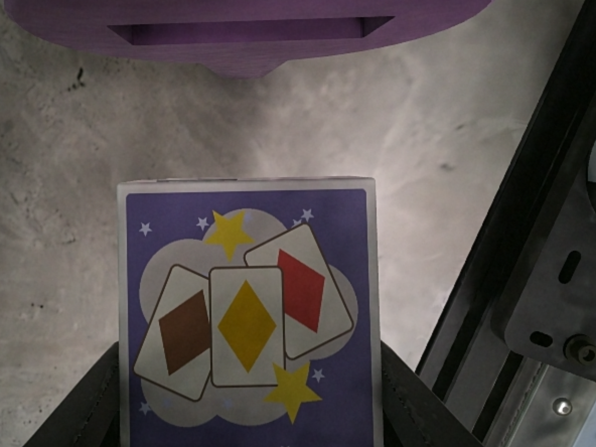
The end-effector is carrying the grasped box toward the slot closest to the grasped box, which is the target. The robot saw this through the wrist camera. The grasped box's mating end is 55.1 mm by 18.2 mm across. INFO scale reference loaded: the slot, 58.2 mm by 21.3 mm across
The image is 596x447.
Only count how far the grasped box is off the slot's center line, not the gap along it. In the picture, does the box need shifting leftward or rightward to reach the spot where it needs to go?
It needs shifting rightward.
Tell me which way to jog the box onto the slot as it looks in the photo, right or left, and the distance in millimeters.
Right, 2 millimeters
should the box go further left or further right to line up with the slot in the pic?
further right
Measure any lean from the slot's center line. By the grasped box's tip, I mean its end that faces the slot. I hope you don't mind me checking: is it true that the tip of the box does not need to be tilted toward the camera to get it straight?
No
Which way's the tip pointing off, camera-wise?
Away from the camera.
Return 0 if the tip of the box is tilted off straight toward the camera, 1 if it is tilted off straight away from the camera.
1
